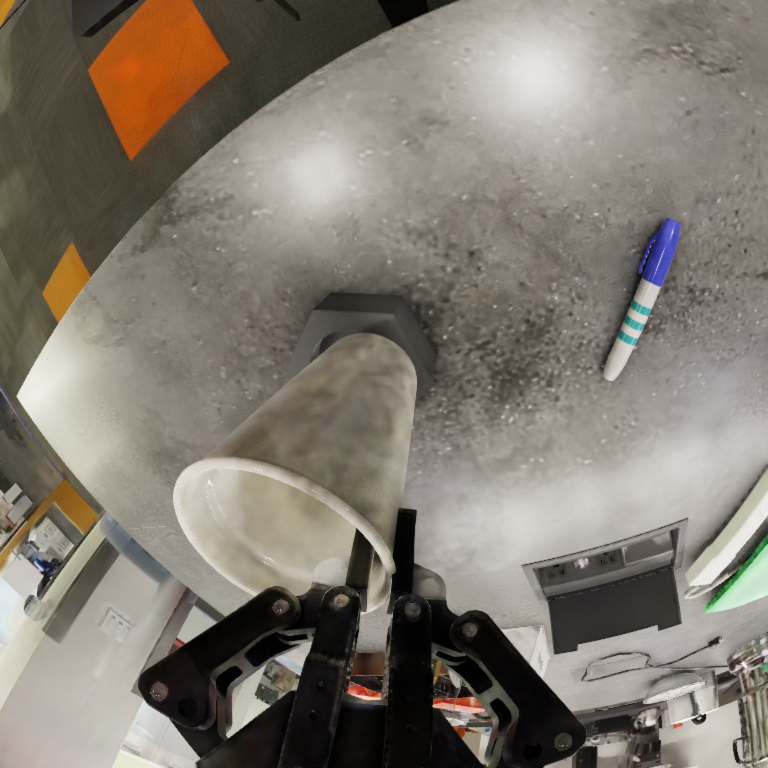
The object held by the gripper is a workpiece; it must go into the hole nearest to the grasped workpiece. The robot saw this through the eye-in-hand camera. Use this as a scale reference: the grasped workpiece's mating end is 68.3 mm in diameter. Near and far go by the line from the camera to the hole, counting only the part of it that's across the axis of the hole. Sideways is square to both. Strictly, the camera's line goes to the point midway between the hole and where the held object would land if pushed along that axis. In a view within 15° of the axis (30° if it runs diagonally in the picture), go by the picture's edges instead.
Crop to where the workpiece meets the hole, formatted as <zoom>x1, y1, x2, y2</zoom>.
<zoom>160, 220, 560, 620</zoom>
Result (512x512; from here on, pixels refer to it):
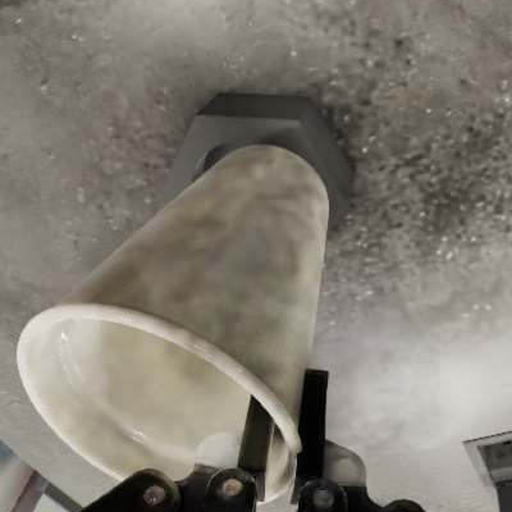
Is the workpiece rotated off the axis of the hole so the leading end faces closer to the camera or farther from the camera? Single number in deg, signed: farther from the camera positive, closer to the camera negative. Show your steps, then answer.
Leading end at [267, 202]
50 mm back along its center line: [239, 253]
If it were straight, that would be at [240, 260]
The difference has a component of 5.3 px closer to the camera
At about 1.72 px/mm, that's 5.3 / 1.72 = 3.1 mm
Its tail end leans asin(3.1 / 50) = 4° that way, so its leading end points farther from the camera
=> +4
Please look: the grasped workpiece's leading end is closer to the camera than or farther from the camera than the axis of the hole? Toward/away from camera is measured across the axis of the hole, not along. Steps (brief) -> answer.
Leading end at [267, 202], hole at [250, 197]
Gap along the axis ≈ 26.8 mm
Pushed straight in, it lands at [278, 178]
Its miss has a component of 30.1 px closer to the camera
Scale that way ≈ 1.46 px/mm
Offset = 30.1 / 1.46 = 20.6 mm
=> Closer
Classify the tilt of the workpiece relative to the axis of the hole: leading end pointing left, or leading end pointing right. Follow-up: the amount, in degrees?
Right, 2 degrees
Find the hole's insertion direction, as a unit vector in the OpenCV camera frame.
[0.20, -0.52, 0.83]
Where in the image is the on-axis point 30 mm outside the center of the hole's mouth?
[235, 225]
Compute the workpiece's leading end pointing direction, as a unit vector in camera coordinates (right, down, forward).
[0.21, -0.46, 0.86]
